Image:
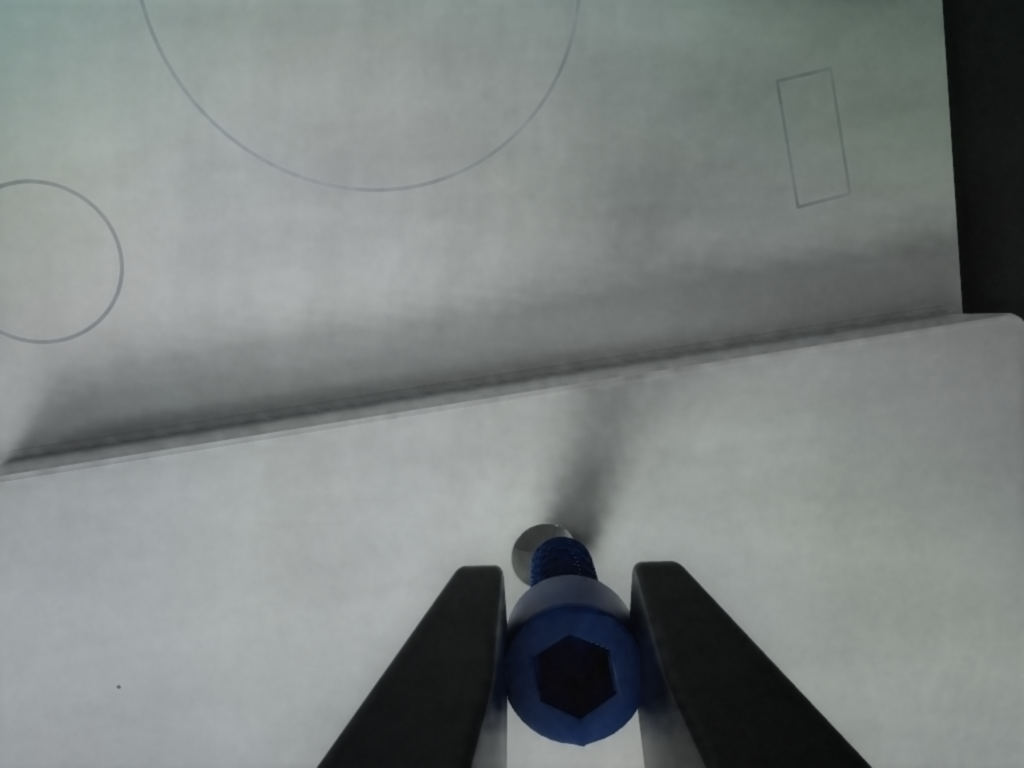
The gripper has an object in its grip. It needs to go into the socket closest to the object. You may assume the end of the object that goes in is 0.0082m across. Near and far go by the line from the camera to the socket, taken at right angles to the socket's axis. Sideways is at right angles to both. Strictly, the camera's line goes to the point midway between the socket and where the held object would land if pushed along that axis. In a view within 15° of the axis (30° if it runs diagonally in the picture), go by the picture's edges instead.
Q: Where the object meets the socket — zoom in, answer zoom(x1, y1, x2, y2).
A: zoom(480, 520, 700, 740)
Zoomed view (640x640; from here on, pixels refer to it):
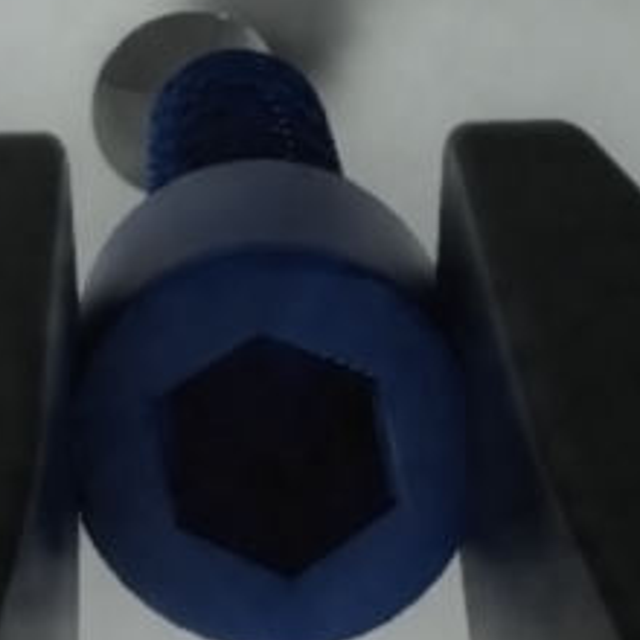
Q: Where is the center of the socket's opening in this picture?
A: (189, 106)
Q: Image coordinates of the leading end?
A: (237, 133)
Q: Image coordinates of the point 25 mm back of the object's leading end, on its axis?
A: (266, 394)
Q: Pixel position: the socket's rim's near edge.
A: (148, 23)
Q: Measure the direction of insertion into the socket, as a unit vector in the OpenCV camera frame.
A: [-0.12, -0.09, 0.99]
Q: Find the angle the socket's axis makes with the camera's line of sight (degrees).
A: 23°
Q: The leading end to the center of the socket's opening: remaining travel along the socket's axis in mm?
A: 3.3 mm
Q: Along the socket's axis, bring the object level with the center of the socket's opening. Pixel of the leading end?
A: (224, 107)
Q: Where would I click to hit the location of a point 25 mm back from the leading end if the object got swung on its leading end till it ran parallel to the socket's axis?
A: (388, 429)
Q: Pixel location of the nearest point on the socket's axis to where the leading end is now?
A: (201, 132)
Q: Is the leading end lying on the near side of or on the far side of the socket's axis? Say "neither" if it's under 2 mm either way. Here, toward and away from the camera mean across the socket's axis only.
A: neither
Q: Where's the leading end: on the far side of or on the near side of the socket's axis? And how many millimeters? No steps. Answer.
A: far side, 0.8 mm
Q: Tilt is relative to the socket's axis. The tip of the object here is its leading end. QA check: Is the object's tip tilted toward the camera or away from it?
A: The tip is tilted 6° away from the camera.
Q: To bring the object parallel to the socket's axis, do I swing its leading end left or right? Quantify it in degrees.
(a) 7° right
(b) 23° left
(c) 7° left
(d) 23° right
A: c
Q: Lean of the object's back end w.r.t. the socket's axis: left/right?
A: left
